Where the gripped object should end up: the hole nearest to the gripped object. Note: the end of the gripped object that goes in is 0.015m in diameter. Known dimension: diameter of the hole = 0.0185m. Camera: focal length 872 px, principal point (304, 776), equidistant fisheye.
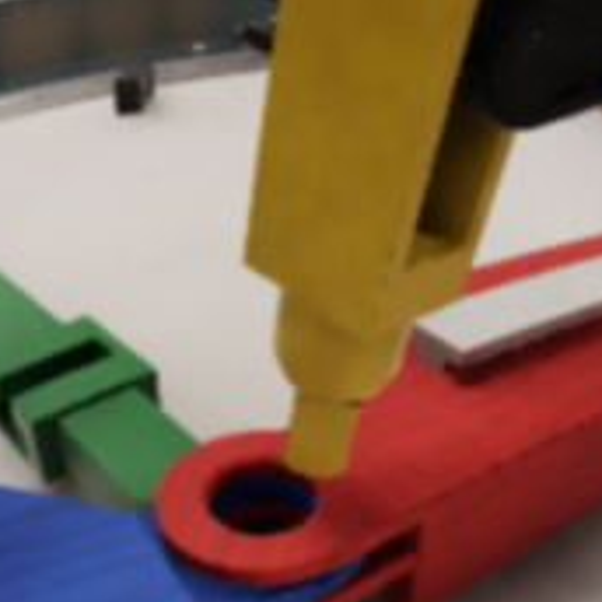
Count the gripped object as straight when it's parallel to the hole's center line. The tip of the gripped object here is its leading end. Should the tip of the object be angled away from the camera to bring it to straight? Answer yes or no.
no
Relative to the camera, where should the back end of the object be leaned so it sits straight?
Away from the camera
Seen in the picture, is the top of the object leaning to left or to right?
right
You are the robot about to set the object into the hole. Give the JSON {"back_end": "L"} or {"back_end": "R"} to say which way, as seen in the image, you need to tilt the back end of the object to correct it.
{"back_end": "L"}
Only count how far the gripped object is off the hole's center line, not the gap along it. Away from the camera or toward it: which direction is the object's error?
Toward the camera.
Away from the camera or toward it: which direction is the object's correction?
Away from the camera.
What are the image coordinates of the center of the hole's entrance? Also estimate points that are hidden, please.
(262, 493)
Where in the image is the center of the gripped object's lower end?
(314, 449)
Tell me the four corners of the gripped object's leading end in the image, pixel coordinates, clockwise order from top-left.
(295, 418), (341, 427), (335, 483), (285, 474)
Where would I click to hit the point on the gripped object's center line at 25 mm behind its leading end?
(343, 319)
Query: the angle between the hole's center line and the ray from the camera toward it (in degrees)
49 degrees
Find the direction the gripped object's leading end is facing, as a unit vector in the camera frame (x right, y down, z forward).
[-0.15, 0.44, 0.89]
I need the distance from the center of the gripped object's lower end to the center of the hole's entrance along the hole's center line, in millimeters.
10.3 mm
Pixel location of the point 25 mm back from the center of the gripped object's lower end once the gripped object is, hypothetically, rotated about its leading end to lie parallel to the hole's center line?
(319, 310)
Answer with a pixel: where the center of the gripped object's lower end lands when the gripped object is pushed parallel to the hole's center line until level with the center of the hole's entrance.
(313, 499)
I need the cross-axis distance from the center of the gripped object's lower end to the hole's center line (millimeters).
8.3 mm
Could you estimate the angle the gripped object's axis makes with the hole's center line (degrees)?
9 degrees
